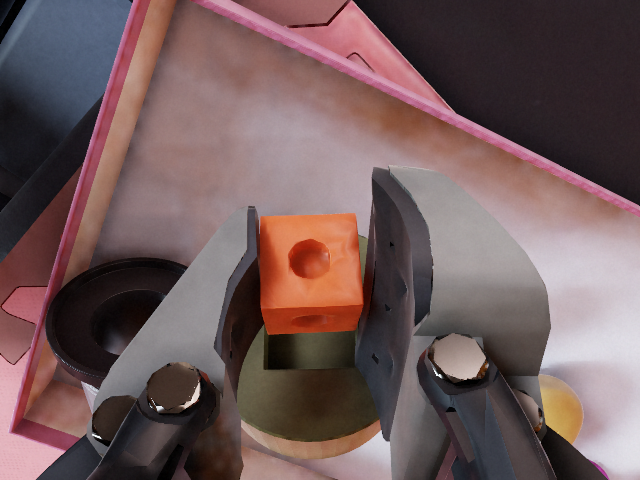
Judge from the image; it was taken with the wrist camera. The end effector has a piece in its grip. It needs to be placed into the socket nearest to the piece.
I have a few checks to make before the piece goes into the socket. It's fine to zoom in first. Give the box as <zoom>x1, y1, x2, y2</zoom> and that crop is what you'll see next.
<zoom>180, 220, 370, 410</zoom>
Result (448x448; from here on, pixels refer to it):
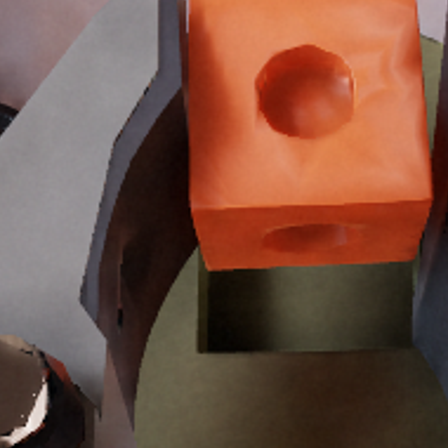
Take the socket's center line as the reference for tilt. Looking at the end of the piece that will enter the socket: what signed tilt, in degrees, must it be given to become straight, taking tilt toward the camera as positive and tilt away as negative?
4.4°
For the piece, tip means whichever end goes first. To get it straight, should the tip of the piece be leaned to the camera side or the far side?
Lean it 4.4° to the camera side.
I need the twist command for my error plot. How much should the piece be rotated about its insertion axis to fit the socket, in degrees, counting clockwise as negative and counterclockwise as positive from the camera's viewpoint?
-1.5°
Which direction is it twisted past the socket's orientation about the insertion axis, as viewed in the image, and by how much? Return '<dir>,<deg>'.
counterclockwise,1.5
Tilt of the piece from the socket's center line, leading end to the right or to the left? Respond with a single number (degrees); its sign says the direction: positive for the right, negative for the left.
-1.1
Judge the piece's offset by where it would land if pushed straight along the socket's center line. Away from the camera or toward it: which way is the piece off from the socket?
away
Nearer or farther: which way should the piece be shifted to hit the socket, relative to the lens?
Nearer
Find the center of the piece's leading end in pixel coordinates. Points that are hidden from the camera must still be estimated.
(306, 167)
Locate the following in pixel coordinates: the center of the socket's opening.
(309, 241)
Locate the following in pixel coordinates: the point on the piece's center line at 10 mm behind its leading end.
(306, 131)
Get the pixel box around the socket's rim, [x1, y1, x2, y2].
[196, 138, 425, 354]
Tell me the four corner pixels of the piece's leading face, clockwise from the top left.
(203, 77), (400, 69), (415, 262), (205, 271)
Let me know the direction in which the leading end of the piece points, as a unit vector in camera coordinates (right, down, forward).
[-0.02, 0.40, 0.92]
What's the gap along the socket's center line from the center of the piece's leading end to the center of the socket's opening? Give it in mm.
14.8 mm
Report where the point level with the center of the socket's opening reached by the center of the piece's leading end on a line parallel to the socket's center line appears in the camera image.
(309, 220)
